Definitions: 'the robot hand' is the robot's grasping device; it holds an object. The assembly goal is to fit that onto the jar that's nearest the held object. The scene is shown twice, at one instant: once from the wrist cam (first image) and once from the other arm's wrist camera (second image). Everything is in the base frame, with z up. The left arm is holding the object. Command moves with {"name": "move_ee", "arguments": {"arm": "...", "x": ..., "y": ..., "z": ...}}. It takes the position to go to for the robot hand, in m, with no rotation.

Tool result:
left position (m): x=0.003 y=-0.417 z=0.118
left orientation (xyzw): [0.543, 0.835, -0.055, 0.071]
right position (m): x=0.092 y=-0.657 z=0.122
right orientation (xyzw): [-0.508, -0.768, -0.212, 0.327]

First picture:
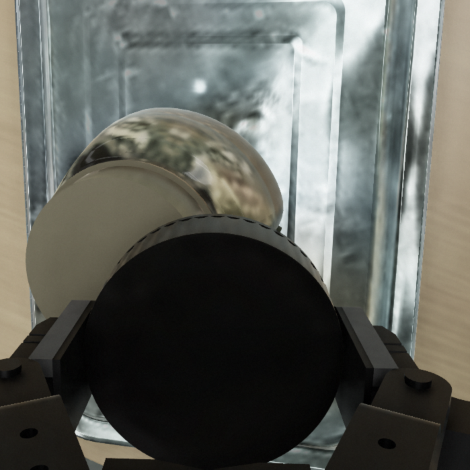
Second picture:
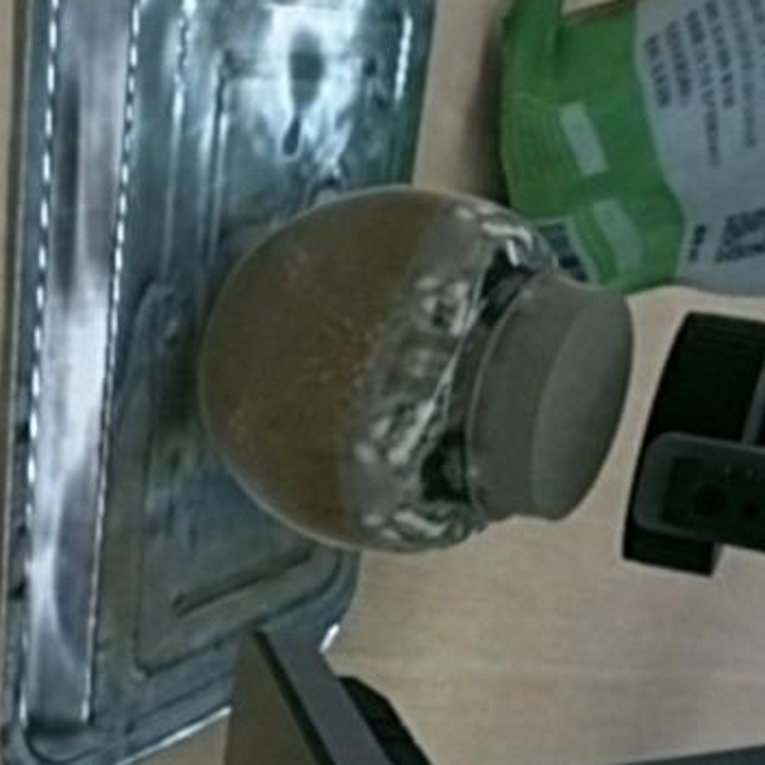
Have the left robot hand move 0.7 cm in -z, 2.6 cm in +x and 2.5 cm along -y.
{"name": "move_ee", "arguments": {"arm": "left", "x": 0.029, "y": -0.442, "z": 0.111}}
